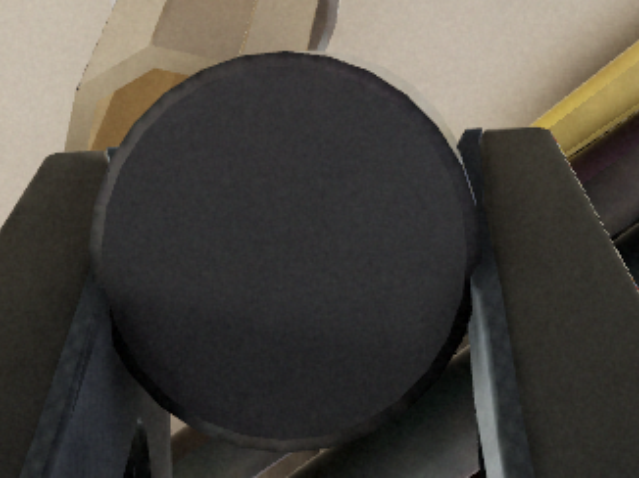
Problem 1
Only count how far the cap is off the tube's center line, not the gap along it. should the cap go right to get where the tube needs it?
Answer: no
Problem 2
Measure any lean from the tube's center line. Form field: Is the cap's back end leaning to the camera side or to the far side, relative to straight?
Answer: The back end leans 22° to the camera side.
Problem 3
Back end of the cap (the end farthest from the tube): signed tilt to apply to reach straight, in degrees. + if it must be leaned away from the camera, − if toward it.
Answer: 22°
